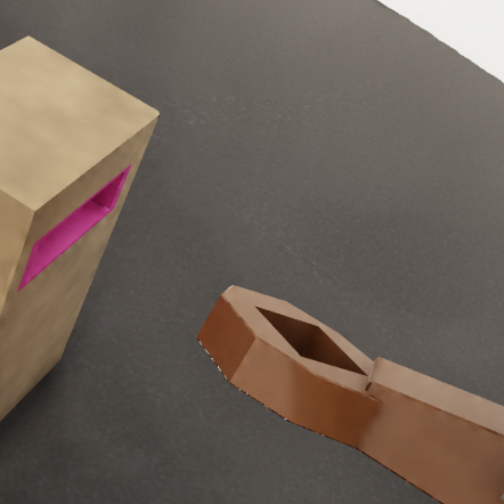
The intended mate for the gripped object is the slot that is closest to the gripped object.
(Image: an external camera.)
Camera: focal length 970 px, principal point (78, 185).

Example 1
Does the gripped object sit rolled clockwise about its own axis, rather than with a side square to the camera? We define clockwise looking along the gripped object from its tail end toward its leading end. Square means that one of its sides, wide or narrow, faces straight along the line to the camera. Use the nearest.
no
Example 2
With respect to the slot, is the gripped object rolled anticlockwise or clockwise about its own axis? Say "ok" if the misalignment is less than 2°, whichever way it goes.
clockwise
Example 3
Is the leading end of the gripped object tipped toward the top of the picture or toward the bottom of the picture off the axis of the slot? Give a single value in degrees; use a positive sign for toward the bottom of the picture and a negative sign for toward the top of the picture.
0
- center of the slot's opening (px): (77, 224)
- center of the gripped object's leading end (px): (214, 310)
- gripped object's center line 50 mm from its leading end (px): (455, 462)
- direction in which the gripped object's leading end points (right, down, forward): [-0.82, -0.50, 0.27]
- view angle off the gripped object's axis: 85°
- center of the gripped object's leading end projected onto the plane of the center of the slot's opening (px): (78, 224)
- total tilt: 0°
